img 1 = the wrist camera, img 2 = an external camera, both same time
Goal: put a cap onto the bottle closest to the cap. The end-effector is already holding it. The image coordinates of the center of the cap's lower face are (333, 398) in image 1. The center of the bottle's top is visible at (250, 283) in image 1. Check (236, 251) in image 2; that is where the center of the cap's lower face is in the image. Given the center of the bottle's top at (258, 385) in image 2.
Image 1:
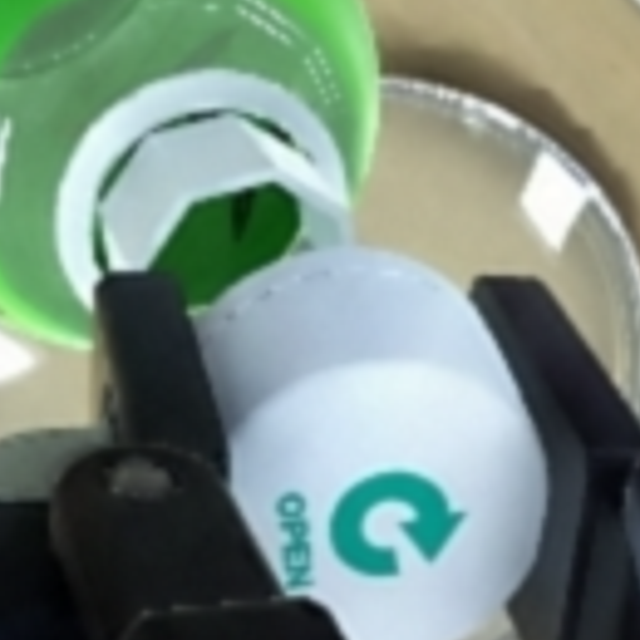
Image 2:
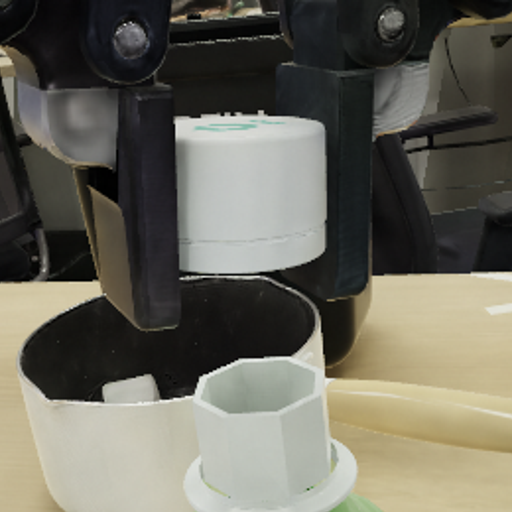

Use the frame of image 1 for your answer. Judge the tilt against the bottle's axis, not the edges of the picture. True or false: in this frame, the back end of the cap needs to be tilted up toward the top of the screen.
True
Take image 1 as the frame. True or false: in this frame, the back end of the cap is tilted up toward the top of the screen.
False
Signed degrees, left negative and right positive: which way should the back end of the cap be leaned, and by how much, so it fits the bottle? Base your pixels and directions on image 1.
+7°
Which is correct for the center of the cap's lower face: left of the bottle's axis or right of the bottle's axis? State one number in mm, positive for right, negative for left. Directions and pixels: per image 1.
0.9
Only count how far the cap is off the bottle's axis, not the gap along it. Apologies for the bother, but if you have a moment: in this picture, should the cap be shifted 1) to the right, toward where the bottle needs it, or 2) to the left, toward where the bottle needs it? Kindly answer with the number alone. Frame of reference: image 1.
2
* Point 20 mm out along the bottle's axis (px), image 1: (306, 369)
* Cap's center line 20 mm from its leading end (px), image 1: (375, 522)
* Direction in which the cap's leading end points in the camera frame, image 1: [0.00, -0.50, 0.86]
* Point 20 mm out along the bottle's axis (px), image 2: (245, 281)
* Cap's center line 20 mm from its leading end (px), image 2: (233, 129)
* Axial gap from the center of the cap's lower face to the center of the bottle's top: 25.5 mm
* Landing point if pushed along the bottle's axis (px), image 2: (253, 386)
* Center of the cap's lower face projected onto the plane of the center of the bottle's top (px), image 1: (258, 285)
